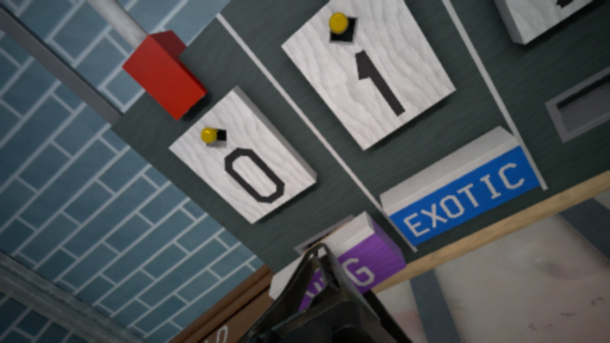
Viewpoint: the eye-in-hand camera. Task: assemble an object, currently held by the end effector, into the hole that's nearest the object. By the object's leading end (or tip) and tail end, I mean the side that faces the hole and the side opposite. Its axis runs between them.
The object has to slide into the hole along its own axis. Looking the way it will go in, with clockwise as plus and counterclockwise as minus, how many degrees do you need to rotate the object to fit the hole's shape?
+3°
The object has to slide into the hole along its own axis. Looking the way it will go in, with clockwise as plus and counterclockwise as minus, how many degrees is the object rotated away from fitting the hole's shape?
-3°
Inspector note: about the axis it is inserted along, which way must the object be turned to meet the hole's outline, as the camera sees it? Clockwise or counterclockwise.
clockwise
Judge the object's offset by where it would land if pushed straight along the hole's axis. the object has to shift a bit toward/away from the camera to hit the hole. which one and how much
away, 3.3 mm
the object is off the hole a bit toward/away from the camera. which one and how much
toward, 3.3 mm
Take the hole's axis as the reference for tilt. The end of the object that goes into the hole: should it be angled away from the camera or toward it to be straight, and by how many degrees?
Toward the camera, 7°
